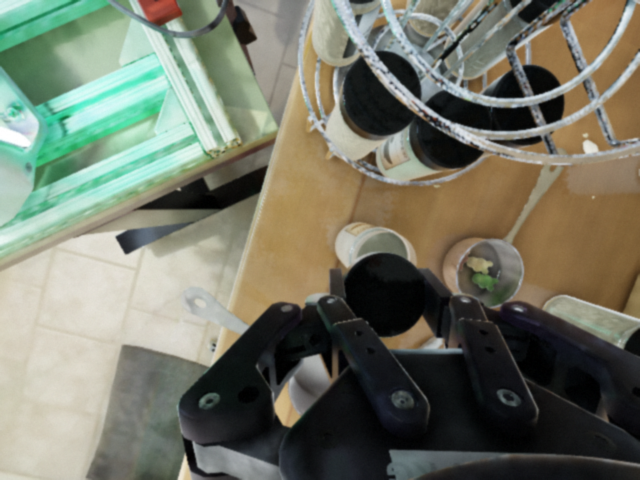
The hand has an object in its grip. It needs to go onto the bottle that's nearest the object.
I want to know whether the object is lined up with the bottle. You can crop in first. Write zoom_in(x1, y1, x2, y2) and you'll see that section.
zoom_in(260, 200, 400, 340)
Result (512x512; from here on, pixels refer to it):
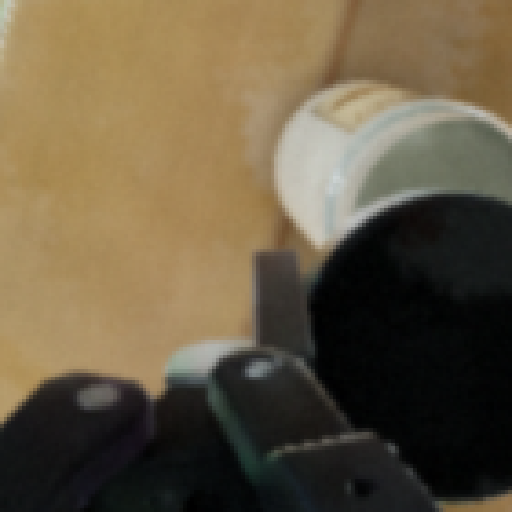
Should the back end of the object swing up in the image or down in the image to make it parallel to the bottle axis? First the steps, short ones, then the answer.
Leading end at (437, 333)
10 mm back along its center line: (451, 346)
If it were straight, that would be at (457, 353)
The difference has a component of 7.1 px up in the image
At about 6.69 px/mm, that's 7.1 / 6.69 = 1.1 mm
Its back end leans asin(1.1 / 10) = 6° that way, so its leading end points down in the image
So: down
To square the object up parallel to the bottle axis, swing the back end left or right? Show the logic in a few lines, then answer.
Leading end at (437, 333)
10 mm back along its center line: (451, 346)
If it were straight, that would be at (457, 353)
The difference has a component of 5.6 px left
At about 6.73 px/mm, that's 5.6 / 6.73 = 0.8 mm
Its back end leans asin(0.8 / 10) = 5° that way, so its leading end points right
So: right
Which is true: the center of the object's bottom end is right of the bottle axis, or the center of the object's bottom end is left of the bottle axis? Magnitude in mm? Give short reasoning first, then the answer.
Leading end at (437, 333), bottle at (441, 218)
Gap along the axis ≈ 36.0 mm
Pushed straight on, it lands at (382, 279)
Its miss has a component of 57.1 px left
Scale that way ≈ 5.21 px/mm
Offset = 57.1 / 5.21 = 11.0 mm
So: left, 11.0 mm
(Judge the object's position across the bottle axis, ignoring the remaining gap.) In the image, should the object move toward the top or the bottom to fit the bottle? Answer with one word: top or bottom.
top
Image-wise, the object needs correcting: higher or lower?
Higher
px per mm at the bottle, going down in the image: 5.2
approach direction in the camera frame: [-0.08, -0.11, 0.99]
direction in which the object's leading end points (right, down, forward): [0.00, -0.01, 1.00]
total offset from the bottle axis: 15.8 mm
